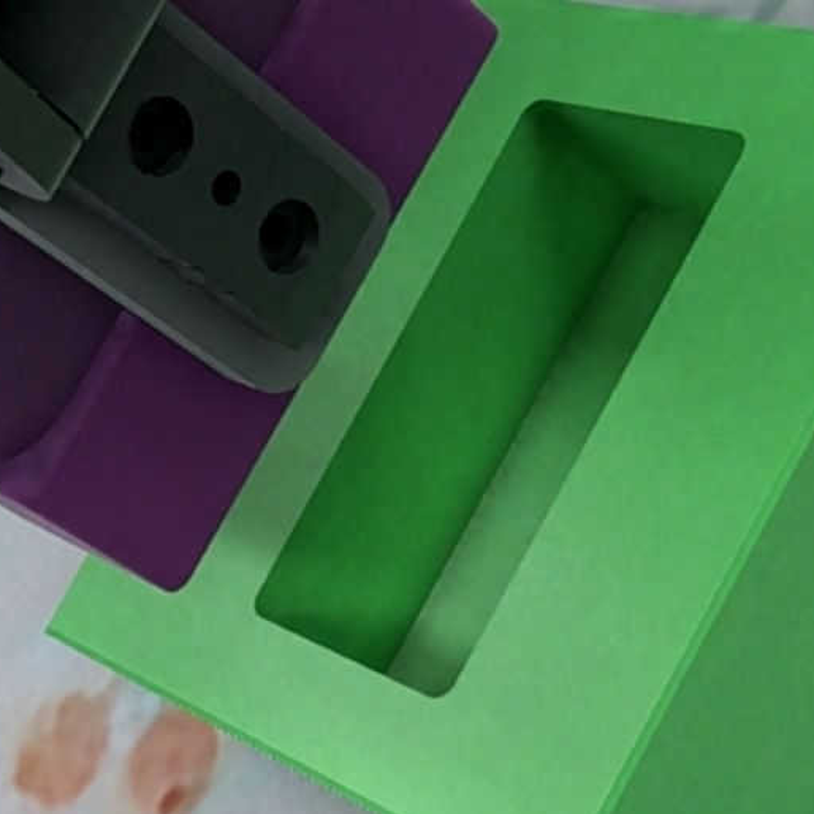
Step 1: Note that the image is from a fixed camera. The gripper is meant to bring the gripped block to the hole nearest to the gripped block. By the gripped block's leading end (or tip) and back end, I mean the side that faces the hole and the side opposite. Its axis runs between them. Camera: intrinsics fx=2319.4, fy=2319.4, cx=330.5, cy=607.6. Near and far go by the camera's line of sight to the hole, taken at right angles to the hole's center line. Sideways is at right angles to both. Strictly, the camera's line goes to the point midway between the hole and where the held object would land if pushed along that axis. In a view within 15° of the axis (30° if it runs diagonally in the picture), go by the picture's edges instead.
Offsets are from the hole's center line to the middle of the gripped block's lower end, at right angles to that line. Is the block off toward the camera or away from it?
away
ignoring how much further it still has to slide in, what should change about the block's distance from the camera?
make it closer
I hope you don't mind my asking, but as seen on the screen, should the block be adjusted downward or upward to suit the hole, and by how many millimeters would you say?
Upward, 6.6 mm
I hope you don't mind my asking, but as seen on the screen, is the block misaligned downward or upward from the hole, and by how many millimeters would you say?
Downward, 6.6 mm
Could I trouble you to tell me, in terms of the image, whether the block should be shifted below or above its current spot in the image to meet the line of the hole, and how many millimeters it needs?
Above, 6.6 mm
